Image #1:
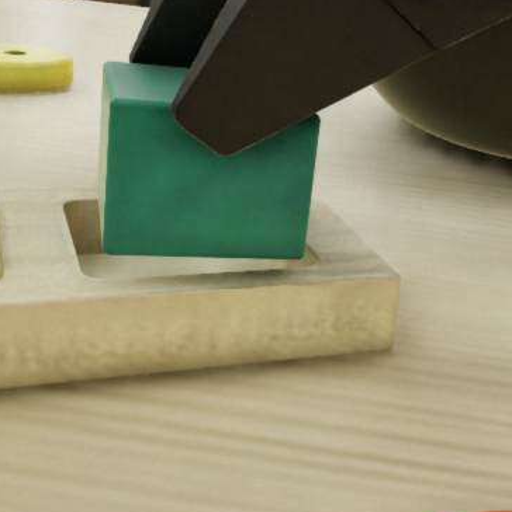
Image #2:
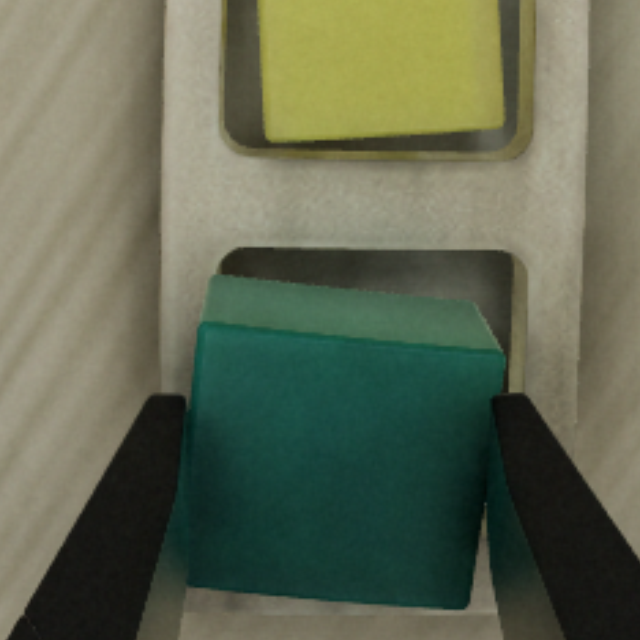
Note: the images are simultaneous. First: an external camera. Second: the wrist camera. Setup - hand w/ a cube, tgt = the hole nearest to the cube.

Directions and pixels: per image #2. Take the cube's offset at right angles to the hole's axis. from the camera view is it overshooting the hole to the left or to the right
to the left

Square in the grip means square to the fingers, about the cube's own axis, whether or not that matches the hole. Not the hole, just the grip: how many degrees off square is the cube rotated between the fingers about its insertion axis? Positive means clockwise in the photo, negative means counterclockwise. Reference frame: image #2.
6°

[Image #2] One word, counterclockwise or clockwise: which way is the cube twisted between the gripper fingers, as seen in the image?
clockwise

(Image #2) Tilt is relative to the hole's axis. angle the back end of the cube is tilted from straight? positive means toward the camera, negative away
-3°

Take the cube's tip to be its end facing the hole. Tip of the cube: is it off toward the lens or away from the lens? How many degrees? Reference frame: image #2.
Toward the lens, 3°

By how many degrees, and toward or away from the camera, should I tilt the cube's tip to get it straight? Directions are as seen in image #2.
3 degrees, away from the camera.

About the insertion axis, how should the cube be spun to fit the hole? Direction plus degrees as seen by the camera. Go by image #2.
CCW 5°

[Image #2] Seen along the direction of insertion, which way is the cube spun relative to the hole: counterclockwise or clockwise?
It's spun clockwise.

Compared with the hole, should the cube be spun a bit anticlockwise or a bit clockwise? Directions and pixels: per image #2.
anticlockwise
